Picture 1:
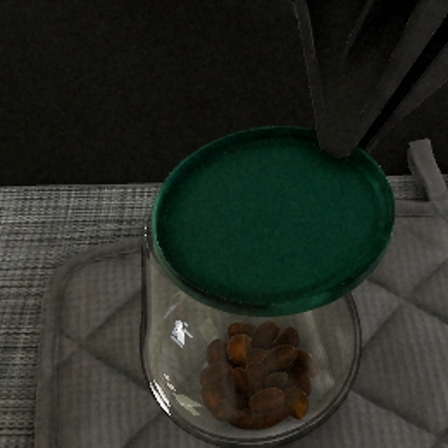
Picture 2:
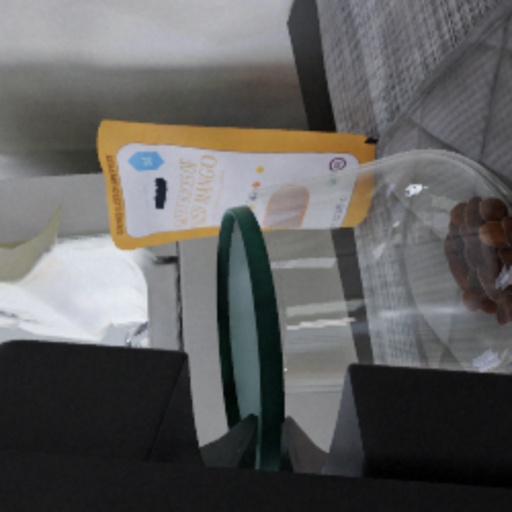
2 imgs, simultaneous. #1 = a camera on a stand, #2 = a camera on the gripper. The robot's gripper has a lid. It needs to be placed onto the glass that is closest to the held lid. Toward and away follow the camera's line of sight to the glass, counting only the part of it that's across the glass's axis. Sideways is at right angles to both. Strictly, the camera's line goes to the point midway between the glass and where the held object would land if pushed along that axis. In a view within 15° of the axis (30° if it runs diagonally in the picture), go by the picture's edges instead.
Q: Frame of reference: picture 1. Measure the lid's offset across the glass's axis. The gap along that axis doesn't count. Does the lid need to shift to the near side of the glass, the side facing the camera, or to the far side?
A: far
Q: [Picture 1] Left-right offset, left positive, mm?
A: -15 mm
